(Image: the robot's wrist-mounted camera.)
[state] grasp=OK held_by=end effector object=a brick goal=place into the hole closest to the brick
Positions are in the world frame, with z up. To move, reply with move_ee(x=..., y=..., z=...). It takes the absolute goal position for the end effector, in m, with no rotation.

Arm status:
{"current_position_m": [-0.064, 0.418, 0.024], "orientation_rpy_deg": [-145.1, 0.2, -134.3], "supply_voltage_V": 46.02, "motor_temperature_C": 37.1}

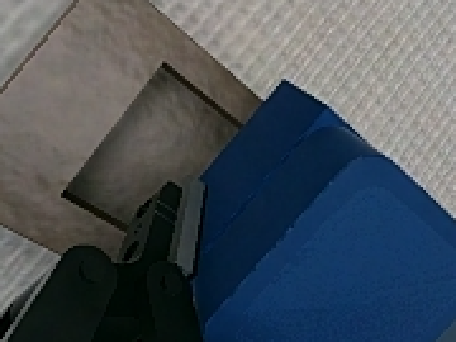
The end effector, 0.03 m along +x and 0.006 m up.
move_ee(x=-0.034, y=0.418, z=0.030)
